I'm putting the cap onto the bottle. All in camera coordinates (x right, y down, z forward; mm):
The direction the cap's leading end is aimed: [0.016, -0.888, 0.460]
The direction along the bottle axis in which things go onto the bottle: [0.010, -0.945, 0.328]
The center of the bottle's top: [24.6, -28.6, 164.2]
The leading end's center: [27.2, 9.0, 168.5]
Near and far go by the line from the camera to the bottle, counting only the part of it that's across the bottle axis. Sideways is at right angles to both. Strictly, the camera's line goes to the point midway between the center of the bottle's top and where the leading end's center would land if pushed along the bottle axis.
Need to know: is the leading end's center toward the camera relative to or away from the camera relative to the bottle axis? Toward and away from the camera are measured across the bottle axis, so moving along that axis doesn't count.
Away
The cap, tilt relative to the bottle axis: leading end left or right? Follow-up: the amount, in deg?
1.0 degrees left
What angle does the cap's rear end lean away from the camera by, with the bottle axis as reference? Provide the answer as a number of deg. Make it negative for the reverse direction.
-8.2
